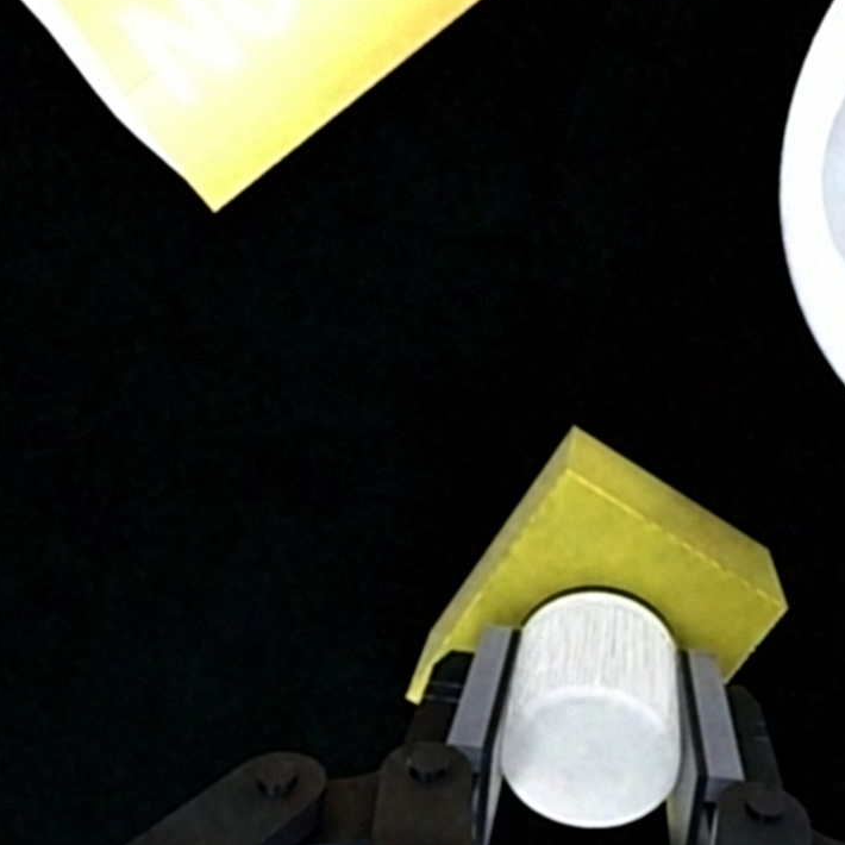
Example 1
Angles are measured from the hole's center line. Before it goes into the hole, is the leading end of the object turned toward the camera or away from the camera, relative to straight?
toward

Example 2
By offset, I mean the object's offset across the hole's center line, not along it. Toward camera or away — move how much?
2.1 mm away from the camera.

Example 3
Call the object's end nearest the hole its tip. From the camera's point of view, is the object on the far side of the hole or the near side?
The near side
